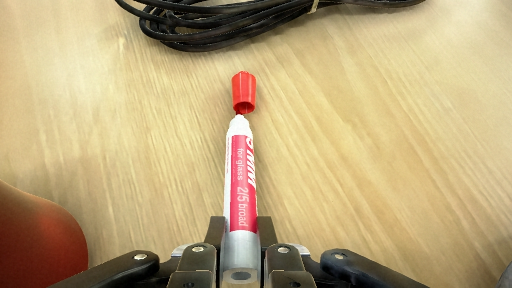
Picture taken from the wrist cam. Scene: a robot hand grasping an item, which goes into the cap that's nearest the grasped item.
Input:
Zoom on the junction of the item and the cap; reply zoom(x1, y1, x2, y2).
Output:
zoom(200, 60, 300, 160)
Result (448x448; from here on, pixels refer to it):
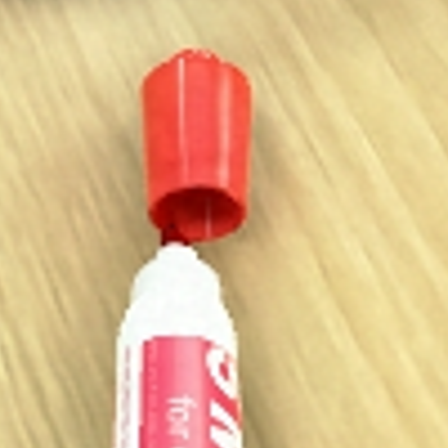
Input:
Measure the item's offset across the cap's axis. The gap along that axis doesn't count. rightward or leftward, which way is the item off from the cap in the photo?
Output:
leftward
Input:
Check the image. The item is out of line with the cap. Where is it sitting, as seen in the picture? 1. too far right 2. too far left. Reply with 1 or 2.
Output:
2
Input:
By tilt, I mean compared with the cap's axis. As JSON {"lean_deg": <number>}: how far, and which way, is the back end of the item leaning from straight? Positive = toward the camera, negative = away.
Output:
{"lean_deg": 16}
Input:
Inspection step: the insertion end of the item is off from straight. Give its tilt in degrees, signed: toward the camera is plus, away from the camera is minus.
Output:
-16°
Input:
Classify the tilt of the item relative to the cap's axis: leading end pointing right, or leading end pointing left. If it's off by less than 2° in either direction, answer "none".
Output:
none
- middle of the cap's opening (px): (197, 214)
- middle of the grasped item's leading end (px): (171, 230)
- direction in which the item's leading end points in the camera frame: [-0.04, -0.71, 0.70]
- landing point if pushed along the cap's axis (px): (171, 220)
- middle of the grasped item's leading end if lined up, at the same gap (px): (197, 224)
